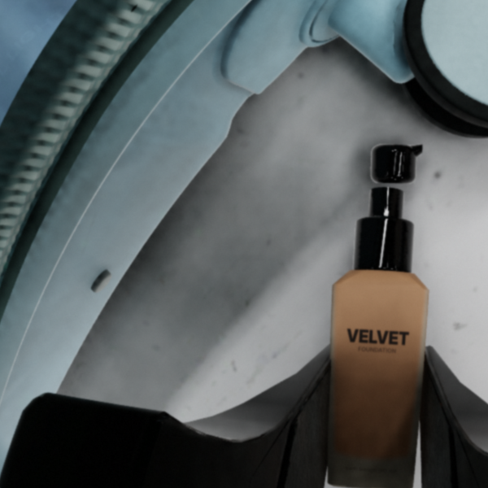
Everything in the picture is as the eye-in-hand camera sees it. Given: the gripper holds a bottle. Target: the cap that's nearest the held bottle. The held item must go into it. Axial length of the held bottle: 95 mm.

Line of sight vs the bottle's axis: 75 degrees
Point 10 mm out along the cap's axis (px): (392, 212)

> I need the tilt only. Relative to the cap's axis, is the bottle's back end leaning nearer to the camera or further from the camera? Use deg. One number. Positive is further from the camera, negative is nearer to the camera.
-16

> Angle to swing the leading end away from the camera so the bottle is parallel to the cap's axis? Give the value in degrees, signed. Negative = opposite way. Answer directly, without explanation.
-16
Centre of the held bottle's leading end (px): (387, 191)

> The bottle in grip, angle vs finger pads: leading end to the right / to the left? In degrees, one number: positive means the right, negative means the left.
-1
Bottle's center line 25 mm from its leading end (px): (382, 266)
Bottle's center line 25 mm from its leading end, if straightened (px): (384, 265)

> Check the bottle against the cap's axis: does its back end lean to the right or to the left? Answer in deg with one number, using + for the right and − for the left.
-1

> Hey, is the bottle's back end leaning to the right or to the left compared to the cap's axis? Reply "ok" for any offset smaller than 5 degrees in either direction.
ok
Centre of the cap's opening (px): (392, 183)
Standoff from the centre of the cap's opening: 2.9 mm
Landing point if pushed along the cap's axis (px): (387, 182)
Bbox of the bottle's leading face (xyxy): [369, 187, 404, 195]
